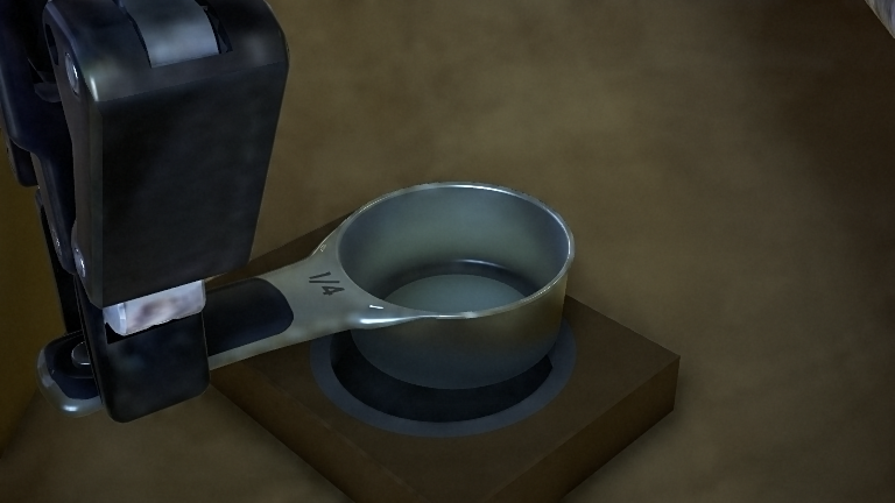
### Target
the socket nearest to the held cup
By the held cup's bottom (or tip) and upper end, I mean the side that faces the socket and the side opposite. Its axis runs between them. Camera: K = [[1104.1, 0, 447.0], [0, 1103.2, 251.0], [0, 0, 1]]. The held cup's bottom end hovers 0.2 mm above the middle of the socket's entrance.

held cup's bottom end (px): (455,324)
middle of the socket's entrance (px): (442,345)
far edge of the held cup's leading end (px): (453,265)
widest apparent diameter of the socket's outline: 226 px
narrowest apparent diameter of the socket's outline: 141 px
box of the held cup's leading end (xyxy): [352, 265, 558, 393]
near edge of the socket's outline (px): (443,422)
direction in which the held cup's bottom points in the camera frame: [0.02, 0.83, 0.56]
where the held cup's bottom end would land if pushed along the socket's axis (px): (455,325)
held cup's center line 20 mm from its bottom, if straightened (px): (454,260)

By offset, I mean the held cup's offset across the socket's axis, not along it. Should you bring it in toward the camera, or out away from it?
In toward the camera

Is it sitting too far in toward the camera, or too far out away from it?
Too far out away from it

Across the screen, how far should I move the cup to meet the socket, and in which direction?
3.2 mm to the left

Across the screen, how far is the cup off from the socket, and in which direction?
3.2 mm to the right
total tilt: 0 degrees
